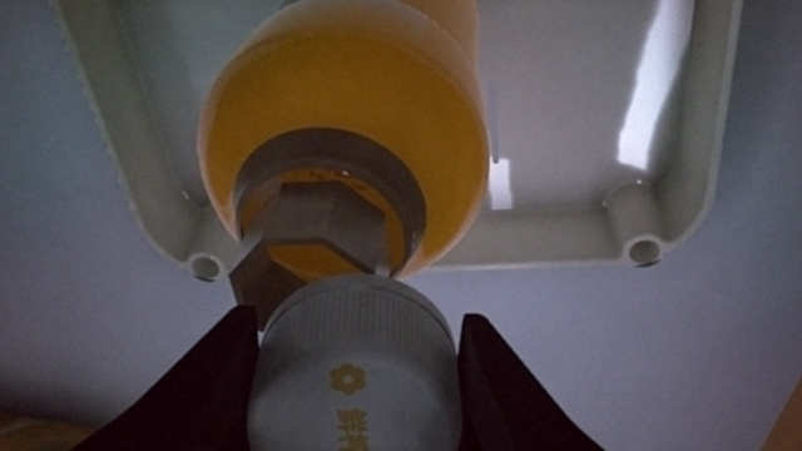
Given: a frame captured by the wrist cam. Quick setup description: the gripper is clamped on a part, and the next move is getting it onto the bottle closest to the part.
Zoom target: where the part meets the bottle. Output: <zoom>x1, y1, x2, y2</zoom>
<zoom>90, 51, 490, 451</zoom>
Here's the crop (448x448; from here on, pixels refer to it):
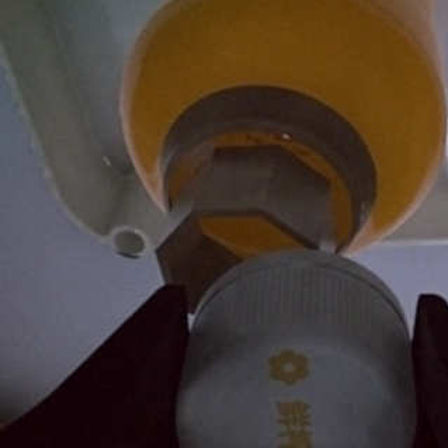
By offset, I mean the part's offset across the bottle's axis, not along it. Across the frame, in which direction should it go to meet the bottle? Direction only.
left
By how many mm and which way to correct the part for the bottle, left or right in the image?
10 mm left
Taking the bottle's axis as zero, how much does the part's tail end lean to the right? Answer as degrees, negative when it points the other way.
3.3
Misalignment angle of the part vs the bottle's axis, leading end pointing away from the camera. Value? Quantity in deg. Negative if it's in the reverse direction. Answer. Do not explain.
12.8
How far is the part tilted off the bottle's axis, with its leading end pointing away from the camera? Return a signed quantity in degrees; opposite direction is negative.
12.8
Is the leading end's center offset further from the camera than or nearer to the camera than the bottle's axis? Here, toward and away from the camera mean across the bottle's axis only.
further
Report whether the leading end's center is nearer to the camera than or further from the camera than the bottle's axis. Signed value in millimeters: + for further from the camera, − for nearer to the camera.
4
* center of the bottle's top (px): x=241, y=275
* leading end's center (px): x=300, y=343
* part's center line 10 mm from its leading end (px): x=298, y=386
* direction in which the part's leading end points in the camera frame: [-0.02, -0.42, 0.91]
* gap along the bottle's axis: 7 mm
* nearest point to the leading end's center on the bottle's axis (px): x=233, y=306
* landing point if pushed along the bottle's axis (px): x=306, y=311
